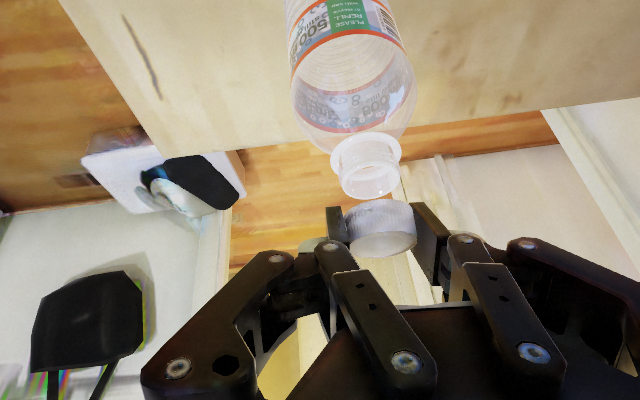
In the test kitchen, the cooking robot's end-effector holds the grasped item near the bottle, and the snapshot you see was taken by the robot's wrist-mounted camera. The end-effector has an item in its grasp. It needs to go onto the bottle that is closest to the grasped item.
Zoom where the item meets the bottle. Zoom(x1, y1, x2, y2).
zoom(310, 130, 440, 260)
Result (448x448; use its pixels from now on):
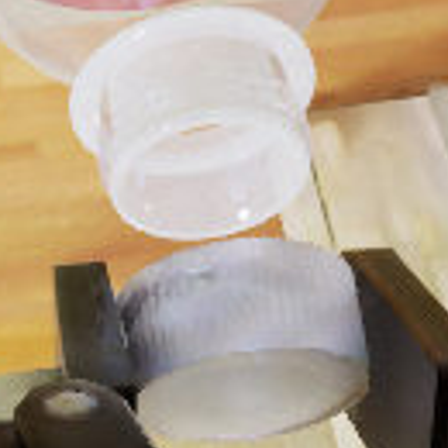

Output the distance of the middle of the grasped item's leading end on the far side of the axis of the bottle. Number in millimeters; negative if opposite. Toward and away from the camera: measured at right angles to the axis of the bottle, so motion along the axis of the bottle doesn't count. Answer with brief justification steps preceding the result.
Leading end at (232, 294), bottle at (210, 182)
Gap along the axis ≈ 9.3 mm
Pushed straight on, it lands at (219, 235)
Its miss has a component of 53.9 px away from the camera
Scale that way ≈ 4.49 px/mm
Offset = 53.9 / 4.49 = 12.0 mm
Final answer: +12.0

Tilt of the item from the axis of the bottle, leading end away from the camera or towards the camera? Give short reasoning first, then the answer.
If it were straight, the item would be seen about 59° from end-on
It's seen about 64° from end-on
Its back end leans 64 - 59 = 5° away from the camera, so its leading end points towards the camera
Final answer: towards

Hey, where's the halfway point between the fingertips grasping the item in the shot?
(220, 322)

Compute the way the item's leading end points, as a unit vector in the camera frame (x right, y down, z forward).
[-0.07, -0.86, 0.50]

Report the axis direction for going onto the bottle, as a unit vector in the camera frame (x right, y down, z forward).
[-0.08, -0.82, 0.57]

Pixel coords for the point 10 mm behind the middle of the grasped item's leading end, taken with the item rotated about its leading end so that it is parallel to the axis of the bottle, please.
(246, 362)
